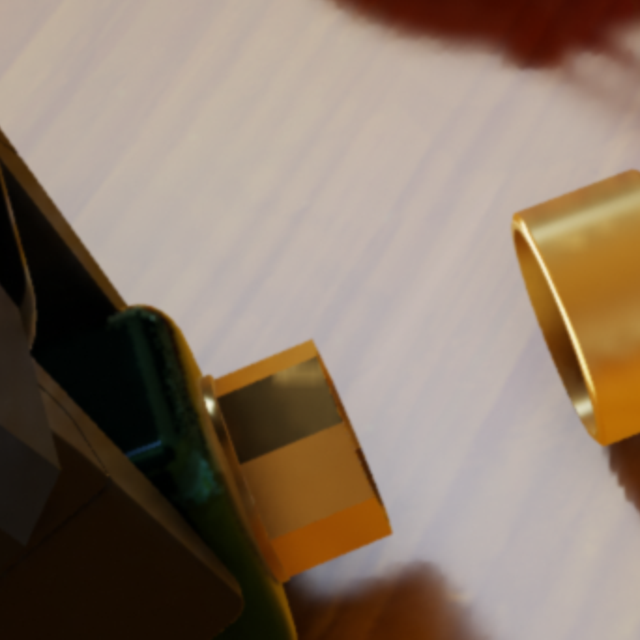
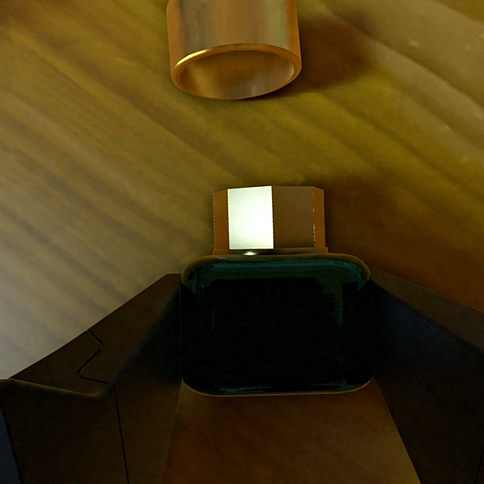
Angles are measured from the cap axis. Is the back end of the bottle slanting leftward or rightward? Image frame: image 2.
It slants leftward.

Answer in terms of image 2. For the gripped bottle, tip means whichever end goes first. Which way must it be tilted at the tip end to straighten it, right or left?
left

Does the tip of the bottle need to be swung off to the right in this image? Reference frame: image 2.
No.

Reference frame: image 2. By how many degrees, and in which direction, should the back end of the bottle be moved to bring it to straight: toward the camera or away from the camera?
2.5°, toward the camera

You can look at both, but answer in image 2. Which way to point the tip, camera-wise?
Away from the camera.

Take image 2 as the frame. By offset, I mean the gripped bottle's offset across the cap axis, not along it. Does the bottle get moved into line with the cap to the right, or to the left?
left
